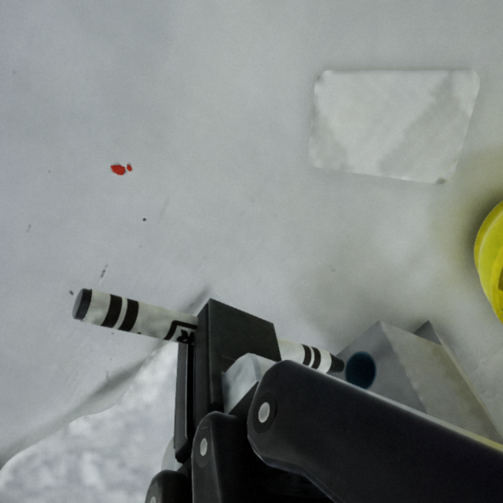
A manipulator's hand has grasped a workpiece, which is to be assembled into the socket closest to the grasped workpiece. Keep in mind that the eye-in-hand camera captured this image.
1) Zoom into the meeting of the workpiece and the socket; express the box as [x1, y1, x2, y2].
[260, 300, 400, 440]
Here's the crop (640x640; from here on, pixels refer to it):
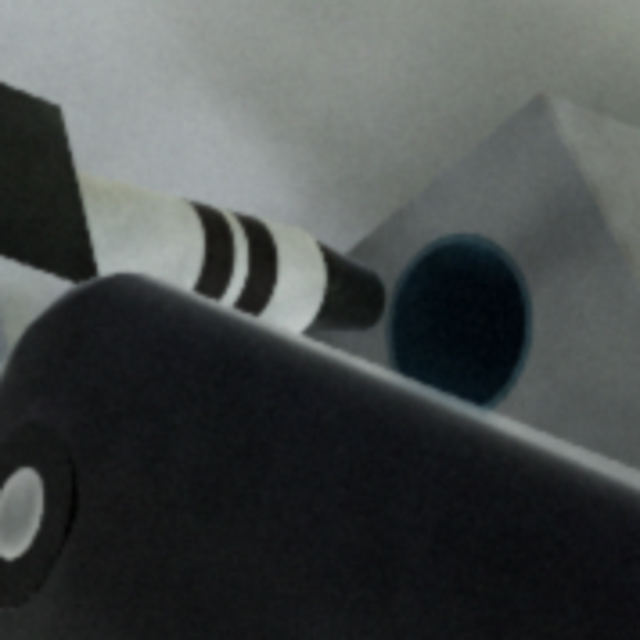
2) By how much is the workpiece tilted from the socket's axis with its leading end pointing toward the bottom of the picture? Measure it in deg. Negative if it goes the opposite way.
-2.0
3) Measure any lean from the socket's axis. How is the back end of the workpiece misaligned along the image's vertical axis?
Tilted down
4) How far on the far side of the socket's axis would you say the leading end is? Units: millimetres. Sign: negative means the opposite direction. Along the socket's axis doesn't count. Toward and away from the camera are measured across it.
3.4
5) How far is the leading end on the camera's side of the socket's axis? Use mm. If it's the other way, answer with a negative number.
-3.4
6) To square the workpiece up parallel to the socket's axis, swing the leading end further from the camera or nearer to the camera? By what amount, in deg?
0.1 degrees nearer
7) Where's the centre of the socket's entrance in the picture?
[456, 325]
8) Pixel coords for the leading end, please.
[368, 301]
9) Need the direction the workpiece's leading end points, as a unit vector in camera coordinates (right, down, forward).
[0.80, 0.31, 0.51]
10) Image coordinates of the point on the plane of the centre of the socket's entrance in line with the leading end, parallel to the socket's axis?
[422, 317]
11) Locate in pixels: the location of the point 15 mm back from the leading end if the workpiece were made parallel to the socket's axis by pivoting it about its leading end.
[224, 259]
